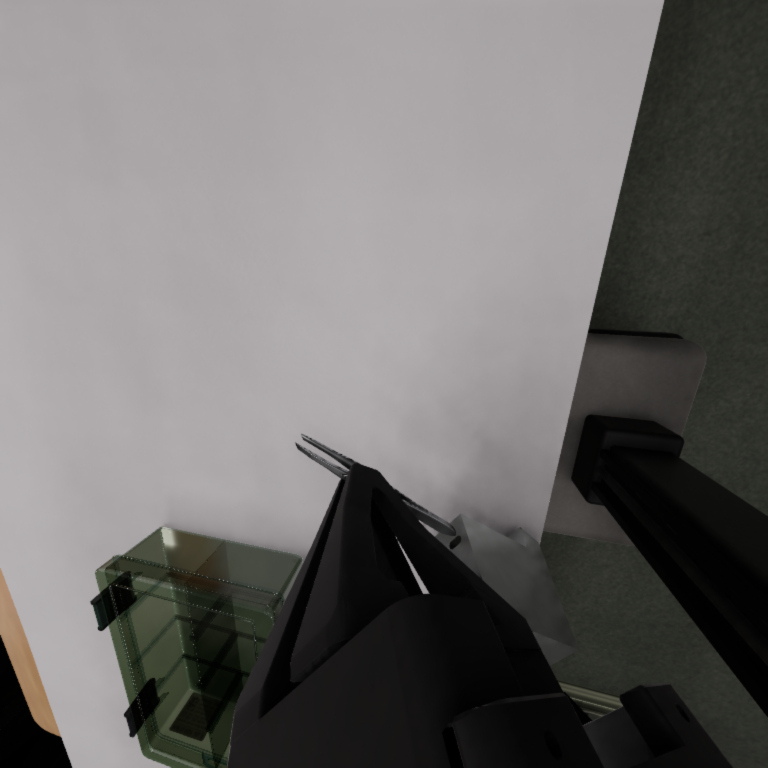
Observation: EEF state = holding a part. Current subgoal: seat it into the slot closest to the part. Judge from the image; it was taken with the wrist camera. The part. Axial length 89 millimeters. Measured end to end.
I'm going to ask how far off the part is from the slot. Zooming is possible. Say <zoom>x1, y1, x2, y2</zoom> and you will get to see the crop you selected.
<zoom>390, 480, 490, 580</zoom>
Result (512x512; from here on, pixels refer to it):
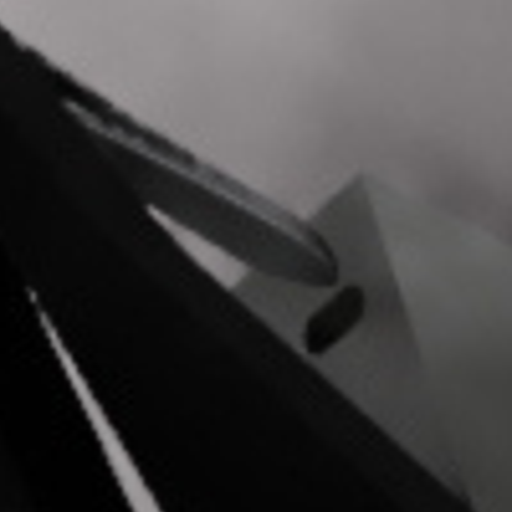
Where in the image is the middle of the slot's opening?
(333, 320)
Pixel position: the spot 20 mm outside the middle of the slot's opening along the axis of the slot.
(169, 242)
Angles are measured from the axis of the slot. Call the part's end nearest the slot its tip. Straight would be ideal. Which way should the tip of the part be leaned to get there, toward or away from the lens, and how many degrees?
Away from the lens, 6°
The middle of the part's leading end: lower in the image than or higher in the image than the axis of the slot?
higher
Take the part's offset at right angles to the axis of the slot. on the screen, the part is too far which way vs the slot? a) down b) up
b
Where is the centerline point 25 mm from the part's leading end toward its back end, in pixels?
(122, 151)
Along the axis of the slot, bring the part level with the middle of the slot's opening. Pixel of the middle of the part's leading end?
(341, 281)
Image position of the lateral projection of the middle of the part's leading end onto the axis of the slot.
(326, 316)
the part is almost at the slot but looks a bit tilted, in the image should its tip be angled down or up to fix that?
its tip should be angled up.
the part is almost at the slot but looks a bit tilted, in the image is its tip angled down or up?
its tip is angled down.
